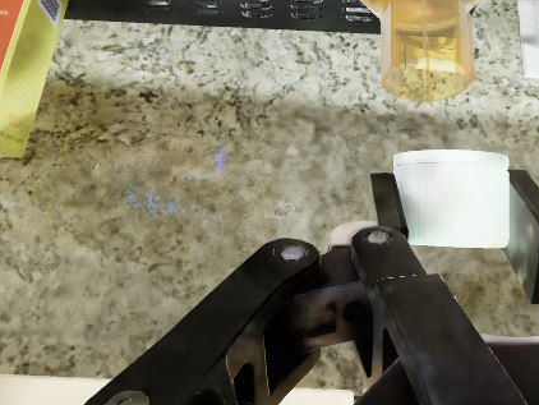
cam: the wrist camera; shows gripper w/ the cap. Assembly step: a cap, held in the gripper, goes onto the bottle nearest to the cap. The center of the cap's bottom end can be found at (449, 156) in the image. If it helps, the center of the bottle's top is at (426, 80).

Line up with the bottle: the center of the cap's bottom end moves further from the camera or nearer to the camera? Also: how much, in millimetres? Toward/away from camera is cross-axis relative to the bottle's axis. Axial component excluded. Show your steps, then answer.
Leading end at (449, 156), bottle at (426, 80)
Gap along the axis ≈ 20.8 mm
Pushed straight on, it lands at (446, 92)
Its miss has a component of 13.2 px further from the camera
Scale that way ≈ 1.73 px/mm
Offset = 13.2 / 1.73 = 7.6 mm
=> 7.6 mm nearer
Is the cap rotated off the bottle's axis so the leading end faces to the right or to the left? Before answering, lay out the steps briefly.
Leading end at (449, 156)
20 mm back along its center line: (448, 228)
If it were straight, that would be at (452, 225)
The difference has a component of 4.3 px to the left
At about 3.74 px/mm, that's 4.3 / 3.74 = 1.1 mm
Its tail end leans asin(1.1 / 20) = 3° that way, so its leading end points to the right
=> Right
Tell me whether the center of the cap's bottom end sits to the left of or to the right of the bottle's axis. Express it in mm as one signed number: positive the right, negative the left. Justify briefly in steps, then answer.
Leading end at (449, 156), bottle at (426, 80)
Gap along the axis ≈ 20.8 mm
Pushed straight on, it lands at (446, 92)
Its miss has a component of 19.1 px to the right
Scale that way ≈ 3.5 px/mm
Offset = 19.1 / 3.5 = 5.5 mm
=> 5.5
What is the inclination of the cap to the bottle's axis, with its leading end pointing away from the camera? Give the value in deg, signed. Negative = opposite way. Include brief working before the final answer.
If it were straight, the cap would be seen about 67° from end-on
It's seen about 82° from end-on
Its tail end leans 82 - 67 = 15° further from the camera, so its leading end points nearer to the camera
=> -15
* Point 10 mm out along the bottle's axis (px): (427, 111)
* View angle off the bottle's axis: 59°
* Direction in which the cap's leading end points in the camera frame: [0.04, -0.99, 0.12]
